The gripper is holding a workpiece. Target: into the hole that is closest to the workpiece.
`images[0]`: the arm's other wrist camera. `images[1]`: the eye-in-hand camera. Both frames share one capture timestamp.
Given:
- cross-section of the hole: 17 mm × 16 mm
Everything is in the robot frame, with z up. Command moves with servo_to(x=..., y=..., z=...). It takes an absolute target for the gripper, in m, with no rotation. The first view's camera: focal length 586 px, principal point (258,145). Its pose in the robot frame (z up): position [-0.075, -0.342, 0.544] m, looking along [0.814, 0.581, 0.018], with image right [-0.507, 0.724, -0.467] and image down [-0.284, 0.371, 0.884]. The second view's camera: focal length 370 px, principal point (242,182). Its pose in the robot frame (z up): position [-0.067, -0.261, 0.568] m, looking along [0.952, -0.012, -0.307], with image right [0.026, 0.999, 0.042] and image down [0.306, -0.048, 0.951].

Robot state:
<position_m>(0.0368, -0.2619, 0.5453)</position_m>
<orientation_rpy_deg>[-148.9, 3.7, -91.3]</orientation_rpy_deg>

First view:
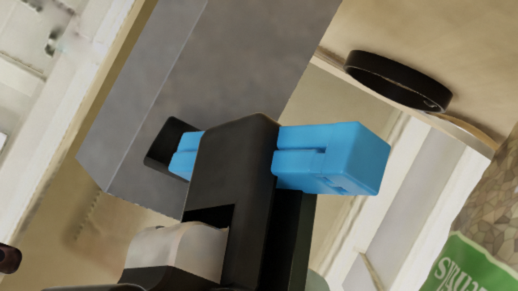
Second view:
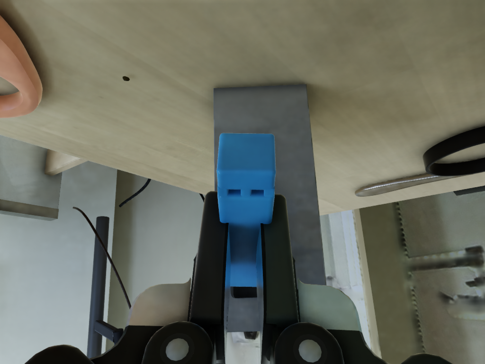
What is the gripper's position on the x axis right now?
0.0368 m
